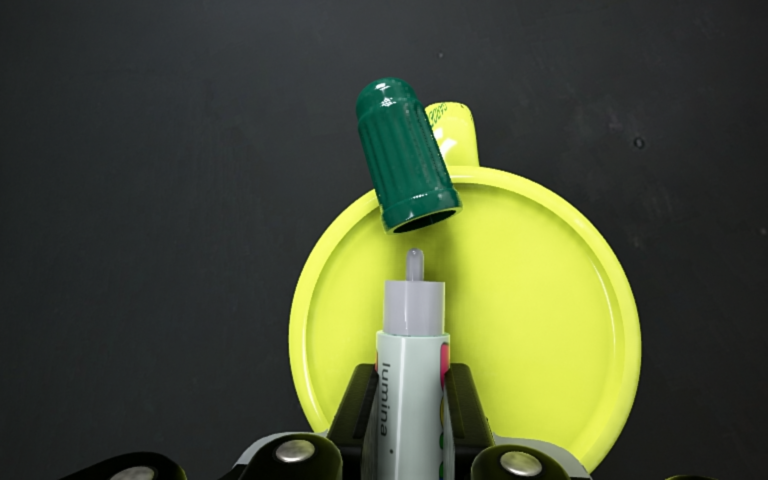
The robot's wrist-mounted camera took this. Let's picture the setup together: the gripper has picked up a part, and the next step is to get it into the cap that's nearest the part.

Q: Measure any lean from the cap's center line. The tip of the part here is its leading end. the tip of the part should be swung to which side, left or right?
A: left
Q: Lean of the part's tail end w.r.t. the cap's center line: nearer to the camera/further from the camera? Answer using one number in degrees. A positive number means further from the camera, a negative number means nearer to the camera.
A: 0
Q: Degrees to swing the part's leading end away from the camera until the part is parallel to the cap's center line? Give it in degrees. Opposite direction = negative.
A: 0
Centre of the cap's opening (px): (424, 222)
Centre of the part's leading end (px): (415, 247)
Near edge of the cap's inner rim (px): (423, 216)
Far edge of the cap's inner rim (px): (425, 226)
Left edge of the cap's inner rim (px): (392, 232)
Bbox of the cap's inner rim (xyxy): [393, 210, 456, 233]
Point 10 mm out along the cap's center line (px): (438, 264)
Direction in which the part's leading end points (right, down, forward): [0.02, -0.99, 0.11]
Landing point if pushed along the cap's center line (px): (408, 227)
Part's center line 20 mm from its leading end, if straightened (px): (443, 334)
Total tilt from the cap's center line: 19 degrees
